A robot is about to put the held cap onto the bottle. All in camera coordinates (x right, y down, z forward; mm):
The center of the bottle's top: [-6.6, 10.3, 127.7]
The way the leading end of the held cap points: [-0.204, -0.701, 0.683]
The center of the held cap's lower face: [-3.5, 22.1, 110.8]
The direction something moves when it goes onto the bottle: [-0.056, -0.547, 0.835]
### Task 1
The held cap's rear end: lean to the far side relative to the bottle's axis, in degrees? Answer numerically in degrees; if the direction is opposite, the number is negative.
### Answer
12
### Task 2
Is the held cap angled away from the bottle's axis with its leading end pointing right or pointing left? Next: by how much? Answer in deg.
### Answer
left, 9°
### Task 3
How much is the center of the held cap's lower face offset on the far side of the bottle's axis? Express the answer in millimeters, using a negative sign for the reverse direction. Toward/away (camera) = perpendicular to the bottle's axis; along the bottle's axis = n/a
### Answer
0.6
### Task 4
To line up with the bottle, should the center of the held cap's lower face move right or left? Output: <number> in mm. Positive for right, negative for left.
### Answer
-1.9
